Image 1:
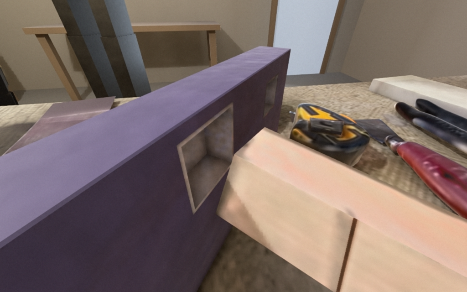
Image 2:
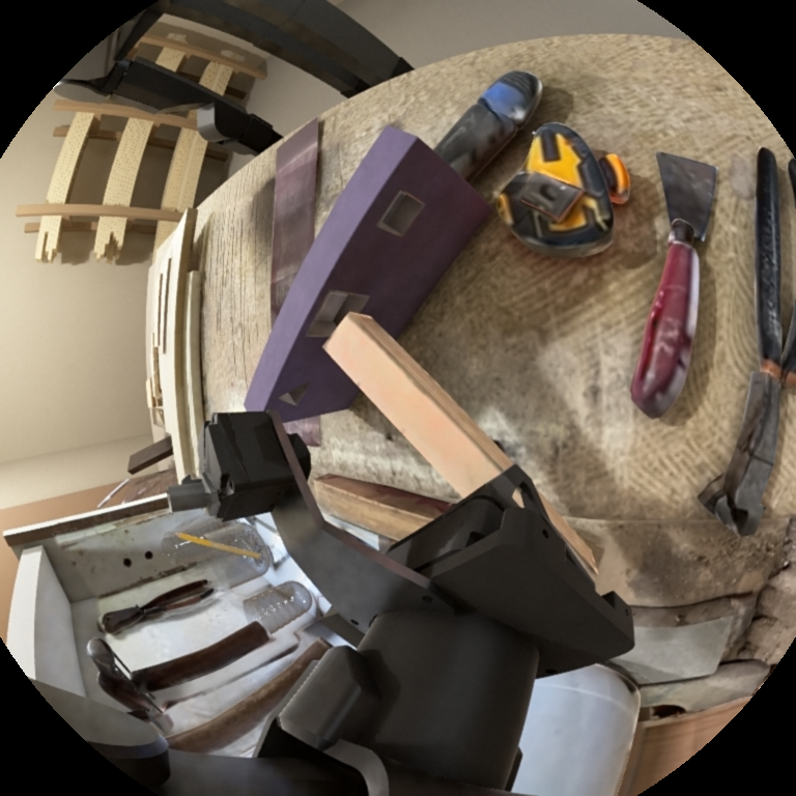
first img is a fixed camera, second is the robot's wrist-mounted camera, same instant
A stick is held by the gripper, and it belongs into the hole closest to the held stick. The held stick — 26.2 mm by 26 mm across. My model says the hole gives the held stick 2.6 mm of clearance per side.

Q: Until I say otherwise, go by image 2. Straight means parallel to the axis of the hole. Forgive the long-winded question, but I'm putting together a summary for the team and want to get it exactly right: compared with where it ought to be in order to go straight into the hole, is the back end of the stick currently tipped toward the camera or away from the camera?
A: Away

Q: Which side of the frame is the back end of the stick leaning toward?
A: Right

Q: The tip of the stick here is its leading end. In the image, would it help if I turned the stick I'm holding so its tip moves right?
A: Yes

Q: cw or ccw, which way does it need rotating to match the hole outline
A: ccw

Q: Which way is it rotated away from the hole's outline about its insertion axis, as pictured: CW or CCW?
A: CW

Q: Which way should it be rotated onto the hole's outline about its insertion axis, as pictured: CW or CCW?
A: CCW

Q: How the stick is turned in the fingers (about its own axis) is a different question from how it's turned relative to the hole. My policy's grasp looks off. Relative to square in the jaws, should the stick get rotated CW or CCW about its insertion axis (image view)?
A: CCW

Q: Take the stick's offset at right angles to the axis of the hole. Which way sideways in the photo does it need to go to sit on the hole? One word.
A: right
